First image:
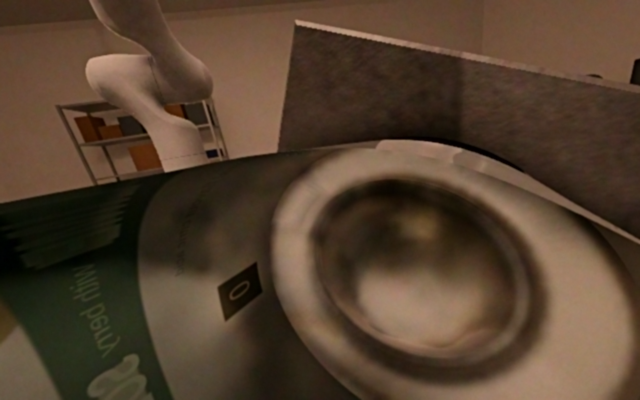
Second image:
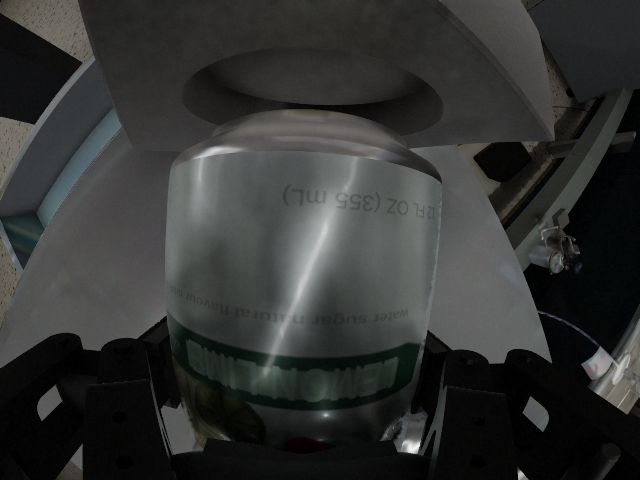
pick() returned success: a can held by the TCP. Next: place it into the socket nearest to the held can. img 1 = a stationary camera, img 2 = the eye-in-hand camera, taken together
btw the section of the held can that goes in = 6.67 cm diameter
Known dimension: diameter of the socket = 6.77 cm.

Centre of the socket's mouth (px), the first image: [402, 257]
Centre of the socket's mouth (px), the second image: [311, 112]
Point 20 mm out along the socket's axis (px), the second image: [306, 185]
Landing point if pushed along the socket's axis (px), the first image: [401, 256]
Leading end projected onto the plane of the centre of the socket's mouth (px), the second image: [310, 111]
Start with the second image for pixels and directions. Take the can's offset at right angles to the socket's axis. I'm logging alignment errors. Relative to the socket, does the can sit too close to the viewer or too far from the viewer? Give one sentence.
It sits too close to the viewer.
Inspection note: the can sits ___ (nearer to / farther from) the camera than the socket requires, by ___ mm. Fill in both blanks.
Nearer to, 0.6 mm
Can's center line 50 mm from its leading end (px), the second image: [297, 333]
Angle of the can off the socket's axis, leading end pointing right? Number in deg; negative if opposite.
0
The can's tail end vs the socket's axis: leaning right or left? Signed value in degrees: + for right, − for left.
0
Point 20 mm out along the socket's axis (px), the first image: [384, 309]
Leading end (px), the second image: [308, 143]
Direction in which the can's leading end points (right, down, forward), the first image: [0.53, -0.24, 0.81]
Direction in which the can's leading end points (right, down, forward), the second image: [0.06, -1.00, -0.05]
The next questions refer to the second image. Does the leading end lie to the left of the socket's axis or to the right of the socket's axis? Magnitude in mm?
Left, 0.1 mm
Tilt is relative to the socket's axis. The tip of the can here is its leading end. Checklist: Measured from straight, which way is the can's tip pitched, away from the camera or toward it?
The tip is pitched 5° away from the camera.
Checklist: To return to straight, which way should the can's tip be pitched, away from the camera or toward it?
The tip should be pitched 5° toward the camera.
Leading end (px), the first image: [394, 274]
